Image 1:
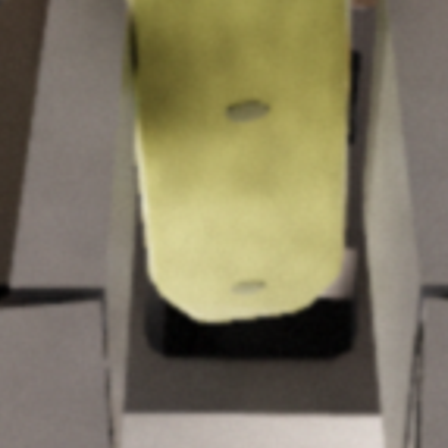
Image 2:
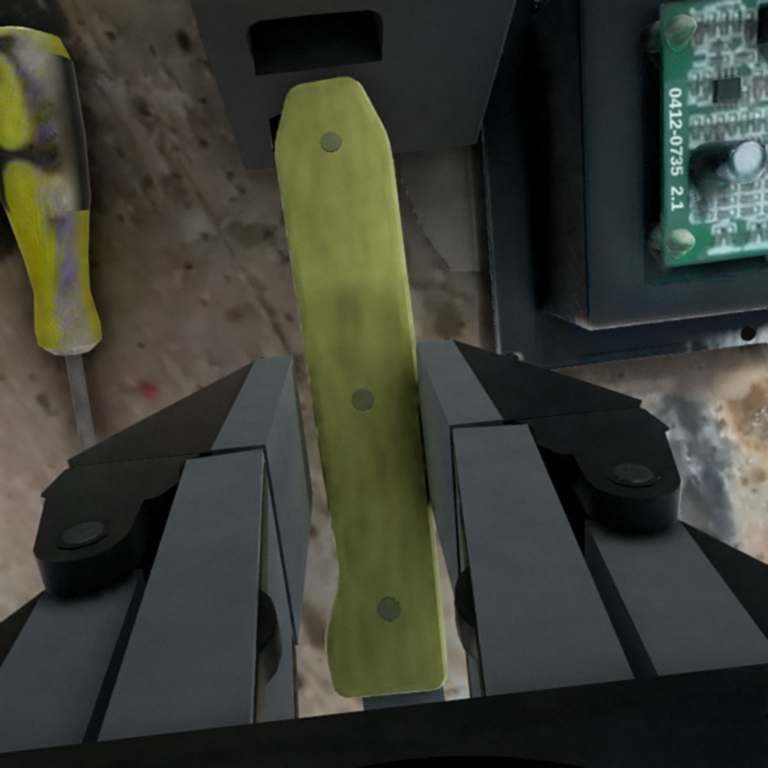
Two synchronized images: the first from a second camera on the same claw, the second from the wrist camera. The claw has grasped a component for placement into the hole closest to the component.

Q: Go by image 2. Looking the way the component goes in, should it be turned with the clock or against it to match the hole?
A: With it
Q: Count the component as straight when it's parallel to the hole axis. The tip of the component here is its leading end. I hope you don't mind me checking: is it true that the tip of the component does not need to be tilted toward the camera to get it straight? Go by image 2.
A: Yes
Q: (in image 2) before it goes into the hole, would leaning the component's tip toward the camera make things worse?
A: yes
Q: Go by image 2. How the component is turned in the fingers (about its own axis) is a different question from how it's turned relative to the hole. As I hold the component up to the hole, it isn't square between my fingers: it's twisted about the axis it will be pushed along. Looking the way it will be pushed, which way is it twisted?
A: Counterclockwise
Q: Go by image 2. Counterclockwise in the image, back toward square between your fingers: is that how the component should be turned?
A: No
